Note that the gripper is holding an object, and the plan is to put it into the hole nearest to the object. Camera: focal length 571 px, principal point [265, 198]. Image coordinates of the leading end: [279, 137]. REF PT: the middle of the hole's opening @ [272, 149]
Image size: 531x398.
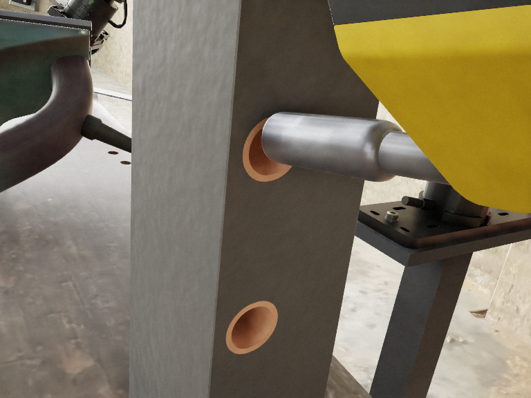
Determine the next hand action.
Tilt the object's rear end 12° toward the bottom of the picture and 4° away from the viewer, pivoting on its leading end. Shift the object 3.7 mm toward the bottom of the picture and 1.7 mm away from the viewer. Then push it straight in.
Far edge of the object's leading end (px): [297, 146]
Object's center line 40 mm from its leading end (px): [396, 152]
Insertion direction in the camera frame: [-0.58, -0.38, 0.73]
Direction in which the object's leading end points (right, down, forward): [-0.61, -0.17, 0.77]
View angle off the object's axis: 39°
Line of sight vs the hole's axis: 42°
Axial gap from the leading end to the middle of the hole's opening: 2.2 mm
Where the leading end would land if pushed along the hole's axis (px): [275, 134]
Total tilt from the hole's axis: 13°
